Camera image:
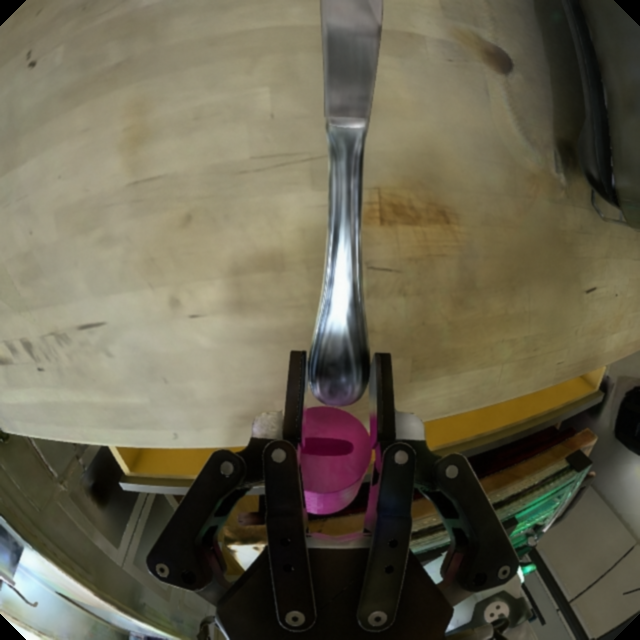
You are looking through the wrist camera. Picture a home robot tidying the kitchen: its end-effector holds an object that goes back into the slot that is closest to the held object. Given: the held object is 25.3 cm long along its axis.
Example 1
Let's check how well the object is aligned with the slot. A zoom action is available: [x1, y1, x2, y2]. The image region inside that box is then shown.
[90, 160, 450, 520]
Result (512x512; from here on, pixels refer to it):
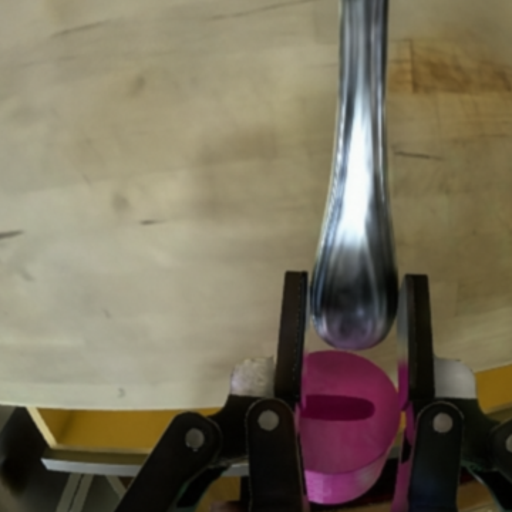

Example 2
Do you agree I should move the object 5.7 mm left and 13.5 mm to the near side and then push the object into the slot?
Not yet. Swing the object's back end 14° to the near side, pivoting on its leading end. Then make that move, and guide it straight in.

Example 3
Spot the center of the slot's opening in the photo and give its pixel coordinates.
(331, 407)

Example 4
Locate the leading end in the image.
(351, 348)

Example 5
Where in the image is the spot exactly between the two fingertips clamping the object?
(354, 286)

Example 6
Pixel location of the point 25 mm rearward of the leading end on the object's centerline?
(354, 290)

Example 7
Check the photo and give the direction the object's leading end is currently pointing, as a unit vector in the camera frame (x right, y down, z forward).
[-0.01, 0.89, 0.46]

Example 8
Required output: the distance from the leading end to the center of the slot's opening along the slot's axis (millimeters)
21.4 mm

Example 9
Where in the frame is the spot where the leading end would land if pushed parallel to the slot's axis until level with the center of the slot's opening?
(348, 377)
